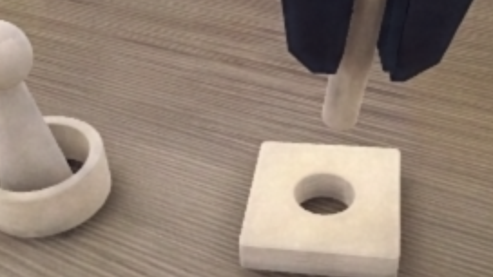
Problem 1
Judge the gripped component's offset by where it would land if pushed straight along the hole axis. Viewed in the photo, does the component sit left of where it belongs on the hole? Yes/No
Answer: No

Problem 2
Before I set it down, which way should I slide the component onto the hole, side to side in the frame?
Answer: Left

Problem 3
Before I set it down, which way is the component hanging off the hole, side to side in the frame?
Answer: Right

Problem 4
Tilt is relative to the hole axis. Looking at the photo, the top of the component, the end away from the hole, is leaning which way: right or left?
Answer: right

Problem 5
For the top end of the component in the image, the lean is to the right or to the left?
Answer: right

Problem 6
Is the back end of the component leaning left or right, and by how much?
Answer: Right, 7°

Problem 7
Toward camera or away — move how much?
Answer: 6.6 mm away from the camera.

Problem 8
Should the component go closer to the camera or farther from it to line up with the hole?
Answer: Farther

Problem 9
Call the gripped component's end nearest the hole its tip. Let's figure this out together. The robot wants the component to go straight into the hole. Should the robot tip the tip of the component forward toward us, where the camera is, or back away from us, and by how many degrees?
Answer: Forward toward us, 11 degrees.

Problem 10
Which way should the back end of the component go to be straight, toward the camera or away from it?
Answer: Away from the camera, by 11°.

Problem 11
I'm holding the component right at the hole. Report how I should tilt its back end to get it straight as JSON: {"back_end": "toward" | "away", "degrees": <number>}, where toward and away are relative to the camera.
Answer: {"back_end": "away", "degrees": 11}
